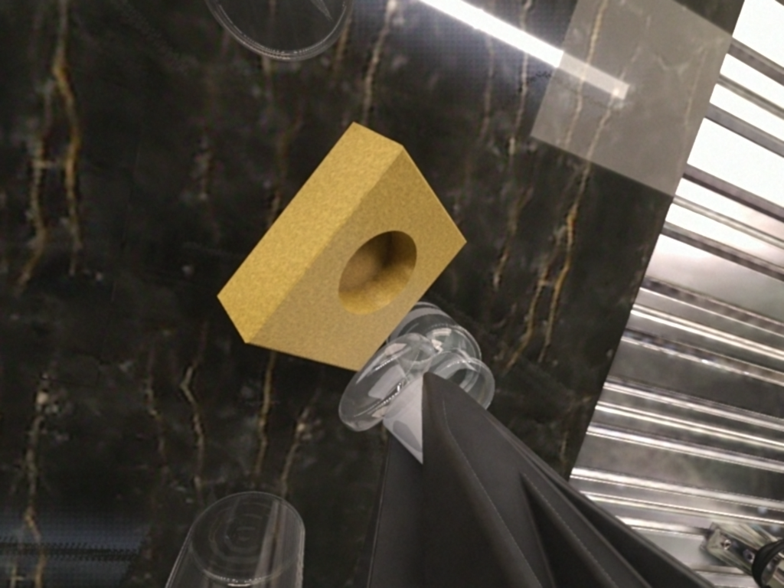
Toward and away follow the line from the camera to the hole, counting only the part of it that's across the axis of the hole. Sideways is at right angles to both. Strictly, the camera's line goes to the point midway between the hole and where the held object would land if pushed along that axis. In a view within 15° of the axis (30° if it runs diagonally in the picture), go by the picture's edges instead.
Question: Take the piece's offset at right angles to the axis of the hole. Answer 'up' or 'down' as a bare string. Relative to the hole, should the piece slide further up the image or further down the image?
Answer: up

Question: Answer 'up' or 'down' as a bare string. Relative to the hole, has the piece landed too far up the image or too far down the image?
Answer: down

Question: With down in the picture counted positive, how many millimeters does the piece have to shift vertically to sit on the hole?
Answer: -25.6 mm

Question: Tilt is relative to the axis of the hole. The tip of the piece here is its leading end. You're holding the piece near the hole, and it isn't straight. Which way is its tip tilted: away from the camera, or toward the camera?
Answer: toward

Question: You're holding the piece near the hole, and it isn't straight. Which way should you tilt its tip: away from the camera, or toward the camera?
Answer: away

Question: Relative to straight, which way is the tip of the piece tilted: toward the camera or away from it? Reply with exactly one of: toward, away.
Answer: toward

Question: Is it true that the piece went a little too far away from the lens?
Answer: No
